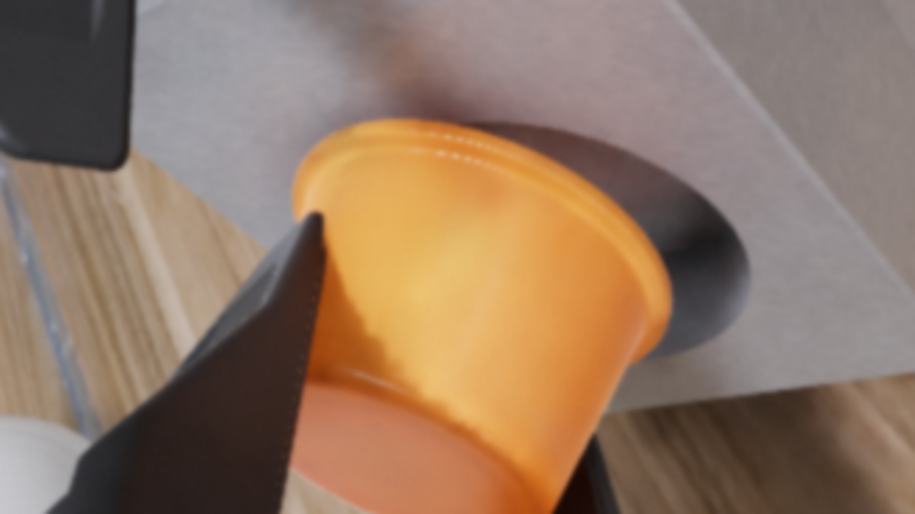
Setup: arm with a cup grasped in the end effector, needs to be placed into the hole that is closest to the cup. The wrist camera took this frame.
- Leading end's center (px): (479, 255)
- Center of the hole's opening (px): (545, 255)
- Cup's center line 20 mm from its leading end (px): (434, 359)
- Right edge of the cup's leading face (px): (666, 325)
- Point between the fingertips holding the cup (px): (438, 344)
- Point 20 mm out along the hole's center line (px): (515, 363)
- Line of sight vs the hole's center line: 58°
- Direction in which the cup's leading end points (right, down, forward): [0.34, -0.82, 0.46]
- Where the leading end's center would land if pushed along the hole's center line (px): (486, 233)
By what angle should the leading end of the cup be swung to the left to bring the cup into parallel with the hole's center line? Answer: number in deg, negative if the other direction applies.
6
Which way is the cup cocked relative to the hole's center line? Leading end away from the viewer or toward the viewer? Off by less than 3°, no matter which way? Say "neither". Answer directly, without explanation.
neither
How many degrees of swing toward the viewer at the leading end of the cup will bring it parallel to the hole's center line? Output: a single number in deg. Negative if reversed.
0
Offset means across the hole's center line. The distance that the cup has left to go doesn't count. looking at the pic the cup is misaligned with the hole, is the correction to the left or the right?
to the right
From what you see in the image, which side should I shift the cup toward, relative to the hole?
The right
